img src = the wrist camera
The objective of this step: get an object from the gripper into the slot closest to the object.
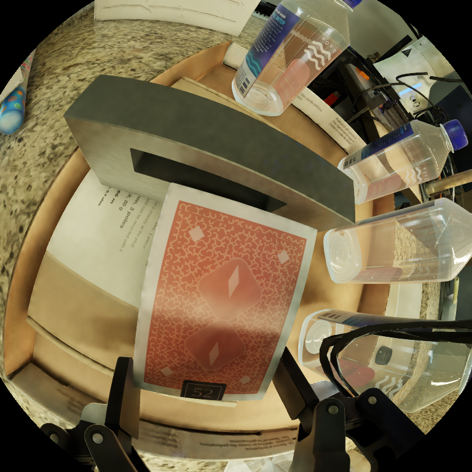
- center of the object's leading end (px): (245, 209)
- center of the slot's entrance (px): (207, 184)
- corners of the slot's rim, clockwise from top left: (129, 147), (288, 204), (264, 215), (134, 171)
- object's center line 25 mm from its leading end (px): (231, 266)
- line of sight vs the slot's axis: 63°
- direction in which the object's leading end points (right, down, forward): [0.25, -0.96, 0.08]
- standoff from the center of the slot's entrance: 4 mm
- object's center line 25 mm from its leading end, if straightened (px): (234, 266)
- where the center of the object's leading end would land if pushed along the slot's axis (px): (247, 200)
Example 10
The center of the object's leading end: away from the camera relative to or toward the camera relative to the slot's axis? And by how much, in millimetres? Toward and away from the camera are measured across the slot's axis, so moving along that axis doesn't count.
6 mm away
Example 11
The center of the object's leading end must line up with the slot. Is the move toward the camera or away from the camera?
toward
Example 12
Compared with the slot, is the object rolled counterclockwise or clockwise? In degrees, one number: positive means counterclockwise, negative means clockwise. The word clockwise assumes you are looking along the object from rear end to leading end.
6
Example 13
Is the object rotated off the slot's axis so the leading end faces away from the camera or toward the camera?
toward
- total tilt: 9°
